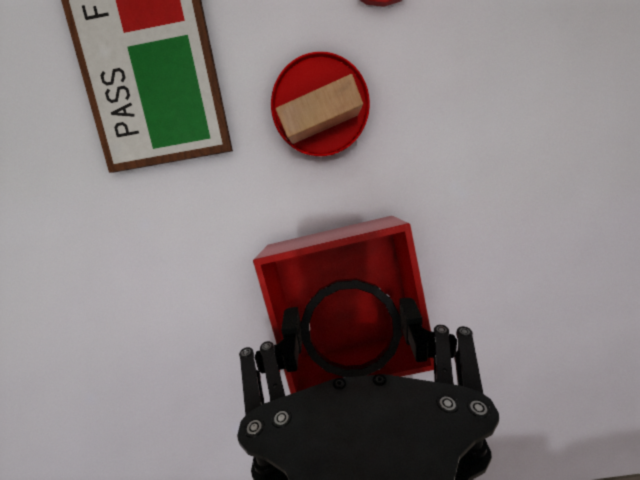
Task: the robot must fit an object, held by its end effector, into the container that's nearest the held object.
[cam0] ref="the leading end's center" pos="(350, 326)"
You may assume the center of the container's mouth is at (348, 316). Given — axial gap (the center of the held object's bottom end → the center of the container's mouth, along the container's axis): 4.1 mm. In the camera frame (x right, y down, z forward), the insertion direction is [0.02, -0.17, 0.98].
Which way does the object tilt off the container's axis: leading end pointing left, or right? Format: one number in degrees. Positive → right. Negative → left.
0
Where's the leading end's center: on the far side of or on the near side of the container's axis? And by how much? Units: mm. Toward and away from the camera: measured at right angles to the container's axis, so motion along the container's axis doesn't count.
Far side, 4.4 mm
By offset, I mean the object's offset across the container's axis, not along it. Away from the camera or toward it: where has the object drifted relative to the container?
Away from it
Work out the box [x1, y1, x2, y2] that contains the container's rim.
[259, 230, 431, 393]
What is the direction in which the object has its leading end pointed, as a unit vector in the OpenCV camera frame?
[0.04, -0.10, 0.99]
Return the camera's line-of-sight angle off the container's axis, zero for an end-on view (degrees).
24°
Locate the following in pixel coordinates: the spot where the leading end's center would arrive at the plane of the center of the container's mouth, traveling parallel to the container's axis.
(349, 323)
